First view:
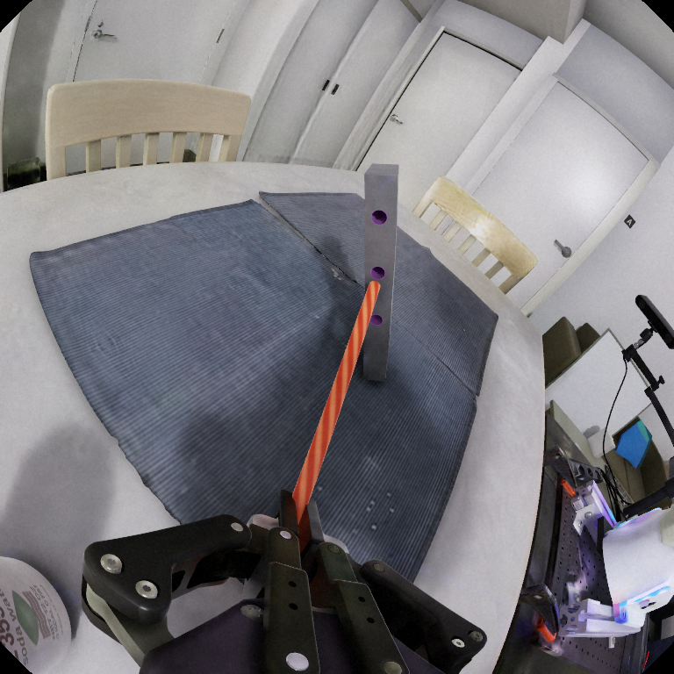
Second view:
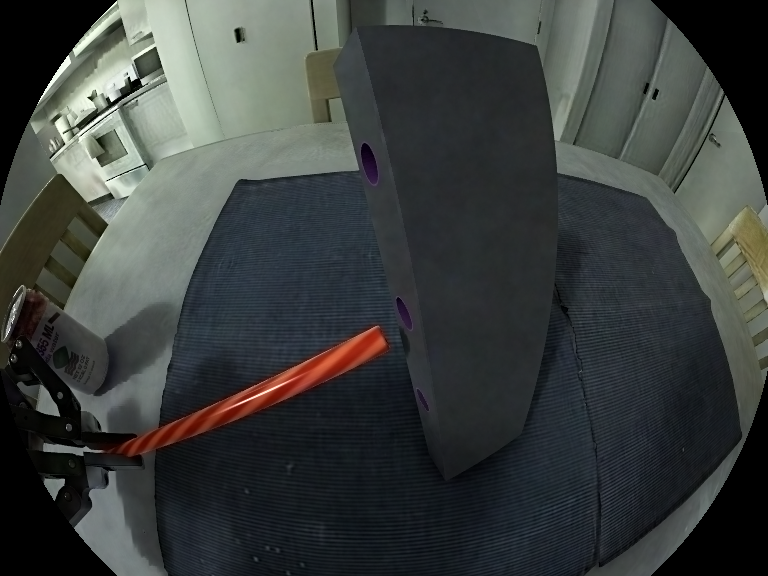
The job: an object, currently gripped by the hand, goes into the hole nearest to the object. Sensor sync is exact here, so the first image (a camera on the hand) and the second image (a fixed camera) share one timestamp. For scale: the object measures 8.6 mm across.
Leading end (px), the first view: (374, 285)
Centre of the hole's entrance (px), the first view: (377, 272)
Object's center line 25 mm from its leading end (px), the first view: (367, 308)
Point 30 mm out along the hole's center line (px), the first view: (374, 293)
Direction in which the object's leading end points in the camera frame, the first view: [0.29, -0.74, 0.60]
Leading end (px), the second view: (384, 337)
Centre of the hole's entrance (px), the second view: (404, 313)
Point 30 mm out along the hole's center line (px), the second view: (309, 352)
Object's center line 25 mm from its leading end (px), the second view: (315, 371)
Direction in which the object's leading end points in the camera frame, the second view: [0.89, -0.46, 0.02]
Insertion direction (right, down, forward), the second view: [0.91, -0.35, 0.22]
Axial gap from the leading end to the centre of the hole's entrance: 7.4 mm
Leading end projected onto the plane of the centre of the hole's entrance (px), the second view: (405, 328)
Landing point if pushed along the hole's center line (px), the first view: (375, 280)

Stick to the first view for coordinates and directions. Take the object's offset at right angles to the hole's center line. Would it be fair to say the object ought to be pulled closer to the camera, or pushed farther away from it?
pulled

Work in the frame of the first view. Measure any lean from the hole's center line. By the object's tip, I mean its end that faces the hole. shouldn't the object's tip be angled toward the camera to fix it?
no

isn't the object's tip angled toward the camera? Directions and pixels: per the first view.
yes

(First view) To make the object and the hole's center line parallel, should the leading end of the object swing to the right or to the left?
Left

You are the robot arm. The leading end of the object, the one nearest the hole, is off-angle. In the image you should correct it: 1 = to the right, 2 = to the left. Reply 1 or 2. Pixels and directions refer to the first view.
2
